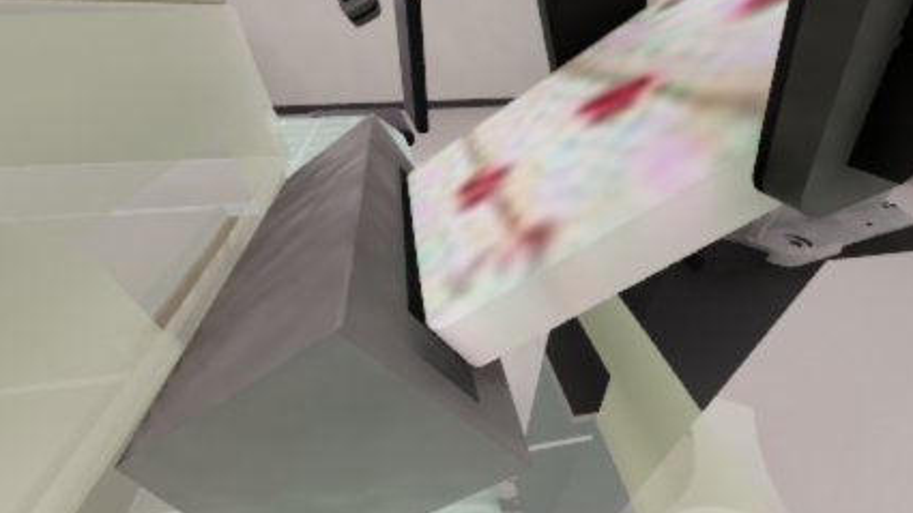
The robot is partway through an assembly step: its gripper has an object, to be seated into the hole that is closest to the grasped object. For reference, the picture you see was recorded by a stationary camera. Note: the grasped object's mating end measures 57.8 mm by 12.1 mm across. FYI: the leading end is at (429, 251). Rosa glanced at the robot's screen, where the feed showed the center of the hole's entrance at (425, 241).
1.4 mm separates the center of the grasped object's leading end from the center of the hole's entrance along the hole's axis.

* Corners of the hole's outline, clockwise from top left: (399, 164), (433, 208), (466, 363), (408, 311)
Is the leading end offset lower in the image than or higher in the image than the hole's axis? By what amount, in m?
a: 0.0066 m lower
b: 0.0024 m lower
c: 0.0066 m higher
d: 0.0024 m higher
b
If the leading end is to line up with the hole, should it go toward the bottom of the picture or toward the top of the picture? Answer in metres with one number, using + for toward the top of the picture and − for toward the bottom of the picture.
0.0024
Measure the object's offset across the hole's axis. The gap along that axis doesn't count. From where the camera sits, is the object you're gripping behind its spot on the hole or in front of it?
In front
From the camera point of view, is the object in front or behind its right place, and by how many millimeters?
In front, 7.4 mm
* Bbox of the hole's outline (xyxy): [399, 164, 466, 363]
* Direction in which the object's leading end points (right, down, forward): [-0.85, 0.50, 0.19]
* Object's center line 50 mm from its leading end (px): (653, 109)
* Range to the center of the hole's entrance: 8.1 cm
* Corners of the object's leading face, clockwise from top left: (404, 176), (430, 211), (470, 372), (426, 333)
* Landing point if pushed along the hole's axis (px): (424, 255)
